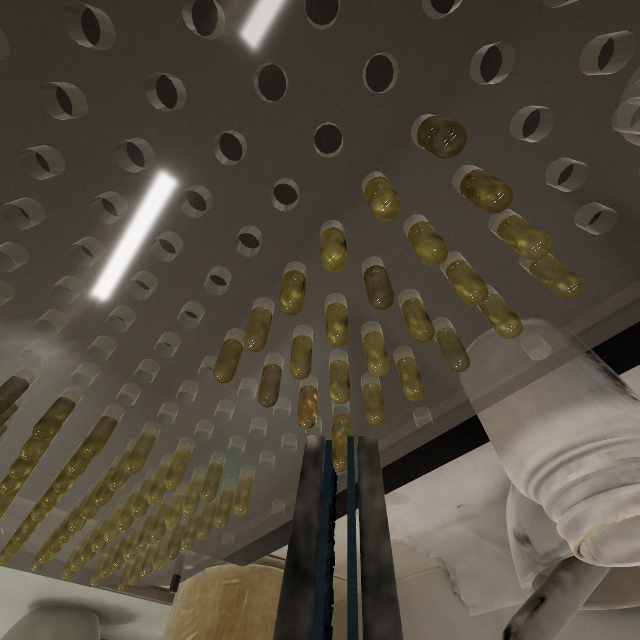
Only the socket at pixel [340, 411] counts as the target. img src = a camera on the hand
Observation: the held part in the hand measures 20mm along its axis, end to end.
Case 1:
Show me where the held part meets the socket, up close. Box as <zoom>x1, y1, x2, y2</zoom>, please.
<zoom>290, 370, 420, 500</zoom>
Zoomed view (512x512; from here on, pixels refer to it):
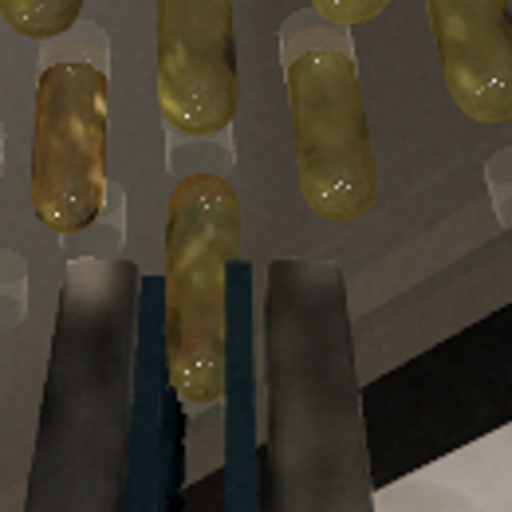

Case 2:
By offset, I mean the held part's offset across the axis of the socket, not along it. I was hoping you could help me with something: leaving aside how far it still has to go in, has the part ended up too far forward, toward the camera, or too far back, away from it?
forward

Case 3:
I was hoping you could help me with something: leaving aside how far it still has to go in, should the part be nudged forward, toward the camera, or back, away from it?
back
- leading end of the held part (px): (204, 179)
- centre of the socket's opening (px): (200, 163)
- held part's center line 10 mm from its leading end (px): (203, 283)
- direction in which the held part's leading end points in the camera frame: [0.06, -0.59, 0.80]
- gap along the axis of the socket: 6.2 mm
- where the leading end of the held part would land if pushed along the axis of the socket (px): (201, 123)
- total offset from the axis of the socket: 5.4 mm
